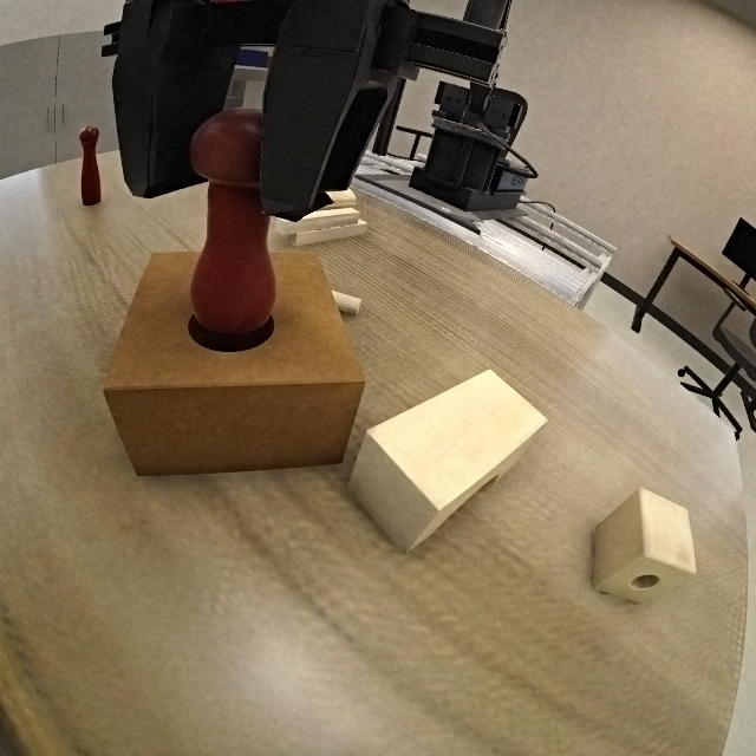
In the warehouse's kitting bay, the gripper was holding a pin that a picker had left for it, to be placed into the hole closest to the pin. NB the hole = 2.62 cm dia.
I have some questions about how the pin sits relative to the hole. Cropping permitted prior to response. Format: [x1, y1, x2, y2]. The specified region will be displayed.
[0, 20, 410, 430]
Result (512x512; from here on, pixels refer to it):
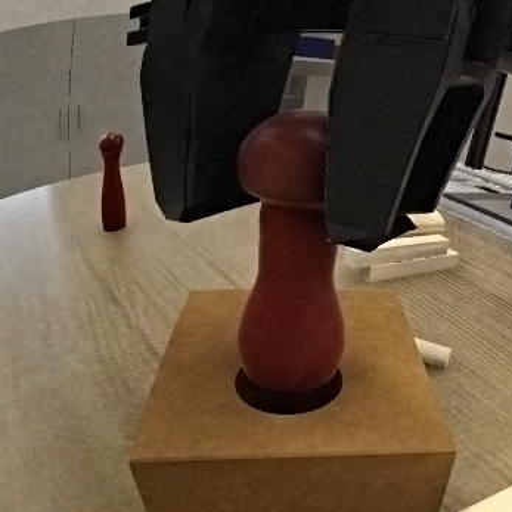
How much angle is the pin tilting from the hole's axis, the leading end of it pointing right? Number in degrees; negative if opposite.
-1
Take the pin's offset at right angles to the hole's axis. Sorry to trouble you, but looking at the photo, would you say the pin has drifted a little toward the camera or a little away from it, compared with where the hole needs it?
away
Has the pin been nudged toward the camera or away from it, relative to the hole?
Away from it
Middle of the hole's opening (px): [288, 379]
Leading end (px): [290, 364]
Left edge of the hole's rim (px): [234, 380]
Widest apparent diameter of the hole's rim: 108 px
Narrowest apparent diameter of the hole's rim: 65 px
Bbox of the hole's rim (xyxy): [234, 349, 342, 414]
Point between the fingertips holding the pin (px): [295, 222]
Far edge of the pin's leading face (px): [290, 338]
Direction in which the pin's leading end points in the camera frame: [-0.26, 0.72, 0.64]
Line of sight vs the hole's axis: 54°
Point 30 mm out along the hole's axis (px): [292, 260]
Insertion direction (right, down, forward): [-0.23, 0.72, 0.65]
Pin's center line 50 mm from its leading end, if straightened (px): [305, 148]
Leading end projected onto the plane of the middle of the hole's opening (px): [290, 374]
